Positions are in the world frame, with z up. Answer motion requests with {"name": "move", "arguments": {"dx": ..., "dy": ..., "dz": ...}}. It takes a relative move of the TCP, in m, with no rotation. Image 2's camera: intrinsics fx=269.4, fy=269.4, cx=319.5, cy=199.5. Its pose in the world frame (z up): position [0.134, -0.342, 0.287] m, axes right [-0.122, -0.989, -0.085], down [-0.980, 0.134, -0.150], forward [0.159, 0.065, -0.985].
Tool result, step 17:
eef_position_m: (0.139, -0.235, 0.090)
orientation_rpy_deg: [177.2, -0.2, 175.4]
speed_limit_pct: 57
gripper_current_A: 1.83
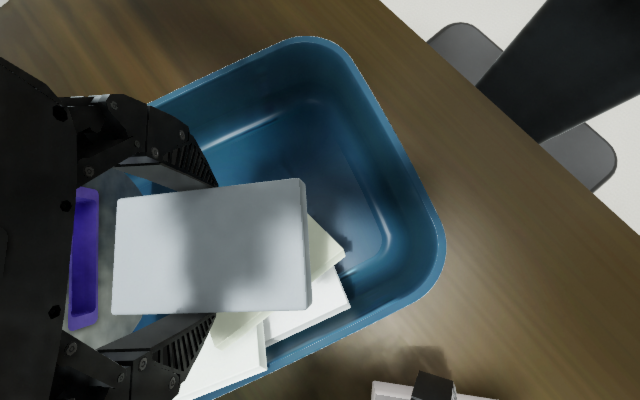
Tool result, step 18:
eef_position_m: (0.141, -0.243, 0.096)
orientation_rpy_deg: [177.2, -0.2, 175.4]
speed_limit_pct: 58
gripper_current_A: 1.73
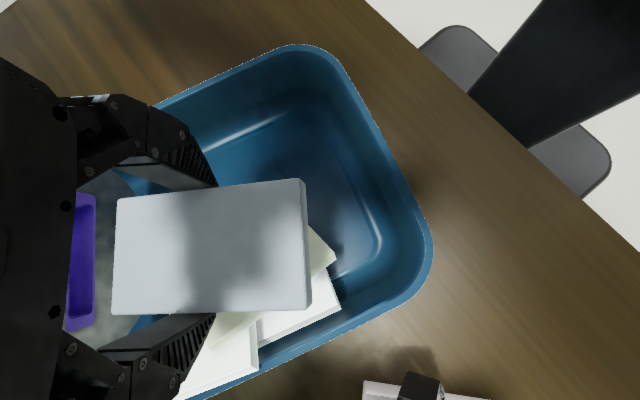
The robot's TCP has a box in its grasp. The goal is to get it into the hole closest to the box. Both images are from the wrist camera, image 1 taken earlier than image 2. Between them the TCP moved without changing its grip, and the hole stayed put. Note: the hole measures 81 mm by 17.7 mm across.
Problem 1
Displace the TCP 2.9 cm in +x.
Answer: {"name": "move", "arguments": {"dx": 0.029, "dy": 0.000, "dz": 0.000}}
